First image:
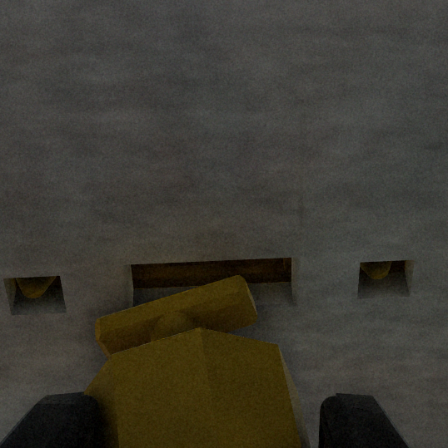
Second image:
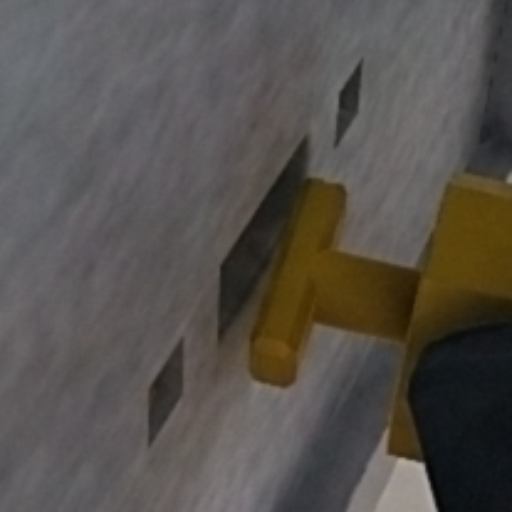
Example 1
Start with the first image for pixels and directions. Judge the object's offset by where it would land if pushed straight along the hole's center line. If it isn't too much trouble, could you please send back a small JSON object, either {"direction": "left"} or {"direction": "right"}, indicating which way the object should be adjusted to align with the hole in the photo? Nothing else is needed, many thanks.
{"direction": "right"}
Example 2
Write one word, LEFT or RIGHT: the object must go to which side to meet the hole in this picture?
RIGHT
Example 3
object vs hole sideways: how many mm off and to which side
5 mm, left
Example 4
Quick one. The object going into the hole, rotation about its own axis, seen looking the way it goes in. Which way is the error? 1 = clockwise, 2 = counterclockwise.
2
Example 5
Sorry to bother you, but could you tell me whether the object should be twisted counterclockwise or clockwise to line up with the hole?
Clockwise
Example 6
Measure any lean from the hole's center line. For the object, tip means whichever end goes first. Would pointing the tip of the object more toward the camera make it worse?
Yes
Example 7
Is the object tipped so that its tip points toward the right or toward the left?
Its tip points toward the left.
